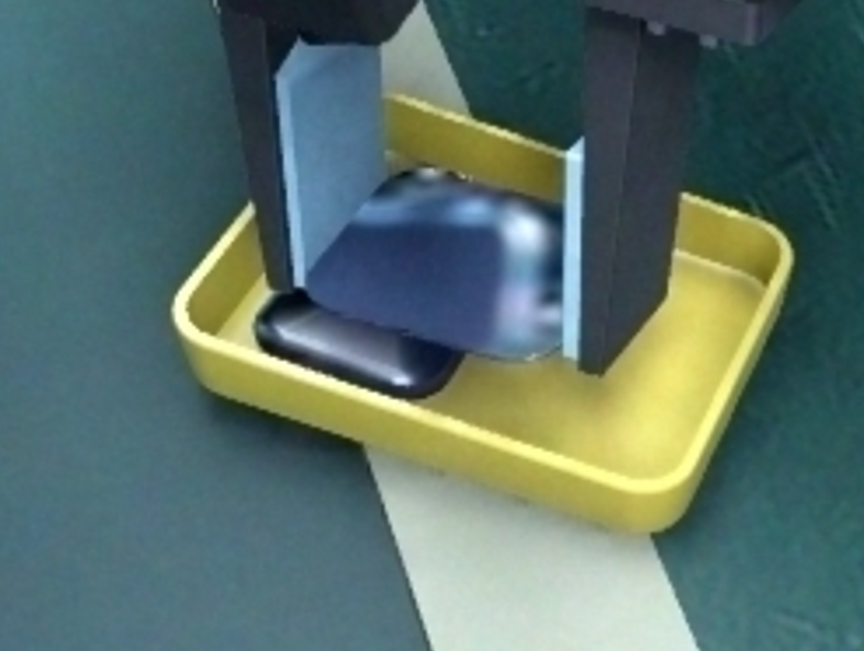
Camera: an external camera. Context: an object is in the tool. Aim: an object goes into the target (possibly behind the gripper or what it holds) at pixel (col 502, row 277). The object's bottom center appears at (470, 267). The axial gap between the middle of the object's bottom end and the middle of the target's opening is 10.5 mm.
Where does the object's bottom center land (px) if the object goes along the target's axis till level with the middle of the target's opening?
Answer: (472, 307)
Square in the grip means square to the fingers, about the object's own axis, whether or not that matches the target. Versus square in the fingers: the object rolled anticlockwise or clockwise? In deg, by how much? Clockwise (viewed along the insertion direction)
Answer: clockwise, 2.0°
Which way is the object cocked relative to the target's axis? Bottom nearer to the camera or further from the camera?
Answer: nearer
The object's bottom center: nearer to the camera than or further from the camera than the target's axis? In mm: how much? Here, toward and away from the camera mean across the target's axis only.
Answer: nearer, 7.3 mm
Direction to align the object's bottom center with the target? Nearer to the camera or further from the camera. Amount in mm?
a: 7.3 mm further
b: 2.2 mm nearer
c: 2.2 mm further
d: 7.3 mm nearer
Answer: a
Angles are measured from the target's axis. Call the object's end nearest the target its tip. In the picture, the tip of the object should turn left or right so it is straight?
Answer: left
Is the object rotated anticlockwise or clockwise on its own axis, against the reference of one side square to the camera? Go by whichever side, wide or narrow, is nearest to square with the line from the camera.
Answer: clockwise
